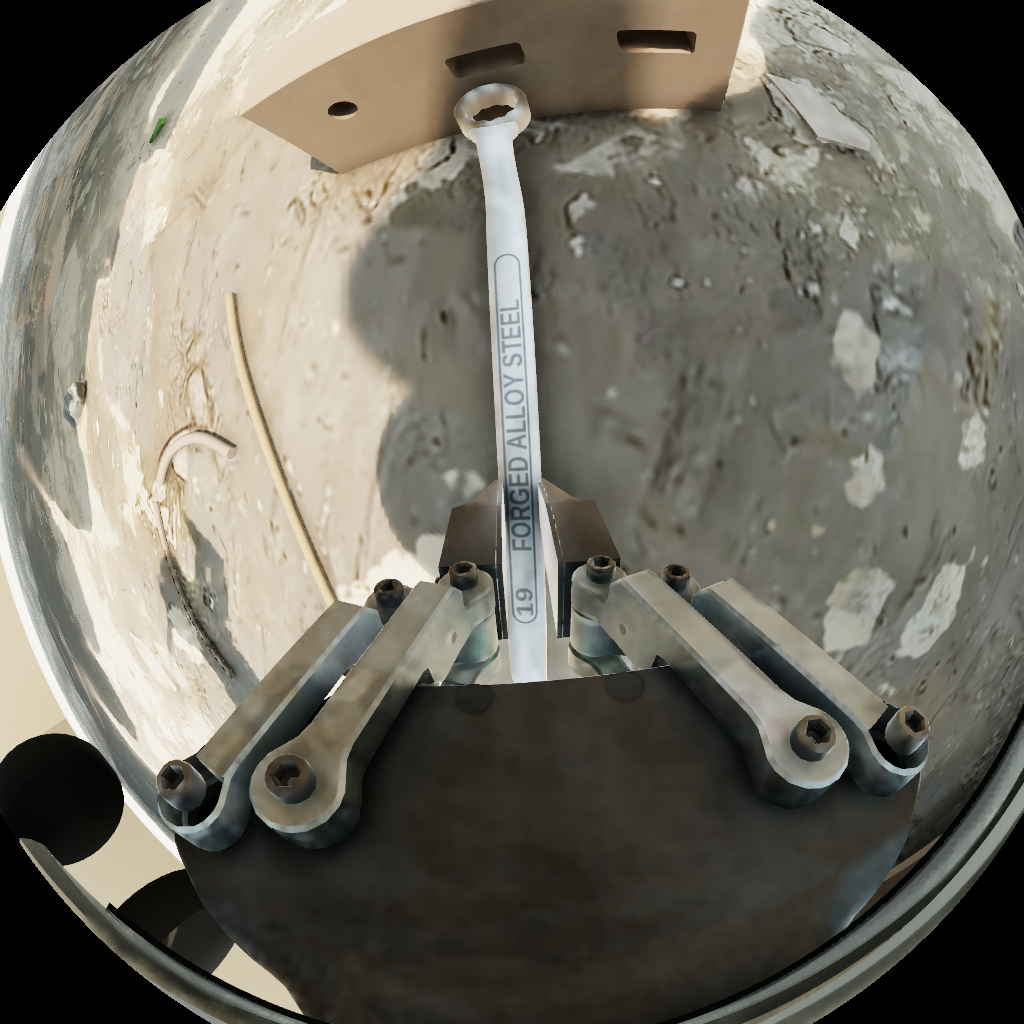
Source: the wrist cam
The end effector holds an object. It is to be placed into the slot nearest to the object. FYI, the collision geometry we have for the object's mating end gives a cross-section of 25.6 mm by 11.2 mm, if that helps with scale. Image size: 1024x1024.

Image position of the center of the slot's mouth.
(485, 60)
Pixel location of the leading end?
(491, 92)
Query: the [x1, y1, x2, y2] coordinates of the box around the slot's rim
[443, 41, 527, 79]
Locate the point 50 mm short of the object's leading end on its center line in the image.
(496, 186)
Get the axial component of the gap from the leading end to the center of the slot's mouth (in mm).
5.1 mm
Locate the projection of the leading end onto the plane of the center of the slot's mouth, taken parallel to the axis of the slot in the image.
(491, 84)
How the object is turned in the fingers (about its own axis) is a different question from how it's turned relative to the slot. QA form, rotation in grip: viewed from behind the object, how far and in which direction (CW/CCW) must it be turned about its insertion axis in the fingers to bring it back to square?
11° CW
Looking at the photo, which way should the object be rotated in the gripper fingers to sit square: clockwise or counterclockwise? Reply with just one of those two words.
clockwise
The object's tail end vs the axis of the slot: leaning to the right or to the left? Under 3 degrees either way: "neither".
neither
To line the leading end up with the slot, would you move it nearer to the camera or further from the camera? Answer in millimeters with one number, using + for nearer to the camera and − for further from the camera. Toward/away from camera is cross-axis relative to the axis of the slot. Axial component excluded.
14.0
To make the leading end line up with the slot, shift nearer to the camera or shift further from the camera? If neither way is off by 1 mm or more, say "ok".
Nearer
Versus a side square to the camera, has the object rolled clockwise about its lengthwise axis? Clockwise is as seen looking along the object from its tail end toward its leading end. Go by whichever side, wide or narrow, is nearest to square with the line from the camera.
No
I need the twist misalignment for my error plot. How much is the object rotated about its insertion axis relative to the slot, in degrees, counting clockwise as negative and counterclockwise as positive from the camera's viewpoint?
-5°
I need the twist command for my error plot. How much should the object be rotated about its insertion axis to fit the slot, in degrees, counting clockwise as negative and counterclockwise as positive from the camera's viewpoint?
5°
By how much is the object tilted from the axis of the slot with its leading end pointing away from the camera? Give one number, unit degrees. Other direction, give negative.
4
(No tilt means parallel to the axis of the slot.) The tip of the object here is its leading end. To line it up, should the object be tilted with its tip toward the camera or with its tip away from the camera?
Tilt it 4° with its tip toward the camera.
